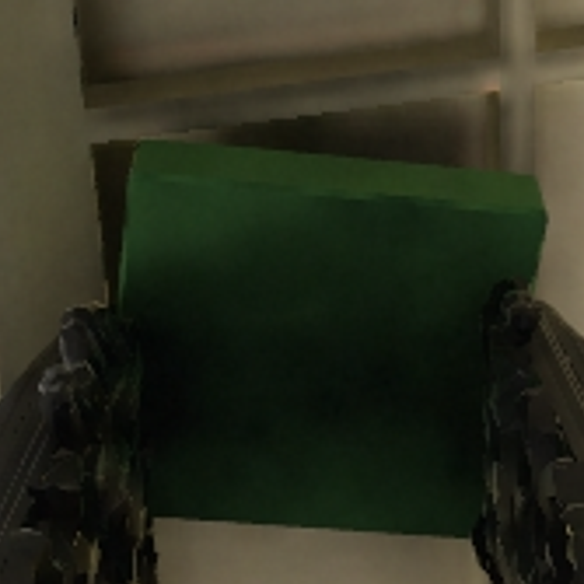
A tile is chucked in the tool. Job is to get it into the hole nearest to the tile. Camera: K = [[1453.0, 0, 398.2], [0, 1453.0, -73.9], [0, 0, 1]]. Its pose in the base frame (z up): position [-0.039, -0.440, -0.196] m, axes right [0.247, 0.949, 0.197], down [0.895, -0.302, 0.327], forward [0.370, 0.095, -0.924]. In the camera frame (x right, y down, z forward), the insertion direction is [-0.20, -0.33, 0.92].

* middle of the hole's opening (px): (309, 294)
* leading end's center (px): (317, 324)
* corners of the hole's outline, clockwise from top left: (83, 140), (501, 88), (505, 427), (126, 489)
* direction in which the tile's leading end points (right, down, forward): [-0.06, -0.34, 0.94]
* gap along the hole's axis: 3.2 mm
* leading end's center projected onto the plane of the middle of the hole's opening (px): (310, 297)
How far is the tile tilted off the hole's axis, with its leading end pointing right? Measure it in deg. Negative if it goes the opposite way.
+8
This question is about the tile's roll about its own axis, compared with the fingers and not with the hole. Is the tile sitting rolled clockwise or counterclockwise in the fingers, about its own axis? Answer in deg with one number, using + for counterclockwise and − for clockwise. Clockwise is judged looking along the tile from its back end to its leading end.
-8
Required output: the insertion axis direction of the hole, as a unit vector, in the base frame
[0.00, 0.00, -1.00]
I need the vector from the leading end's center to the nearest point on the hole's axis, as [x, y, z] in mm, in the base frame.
[-0.3, 0.0, 0.0]
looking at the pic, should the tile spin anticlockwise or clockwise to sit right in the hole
anticlockwise
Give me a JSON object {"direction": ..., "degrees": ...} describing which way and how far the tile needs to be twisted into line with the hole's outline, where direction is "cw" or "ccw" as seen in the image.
{"direction": "ccw", "degrees": 10}
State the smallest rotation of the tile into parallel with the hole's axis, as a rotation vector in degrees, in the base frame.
[-8, 1, 0]
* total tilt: 8°
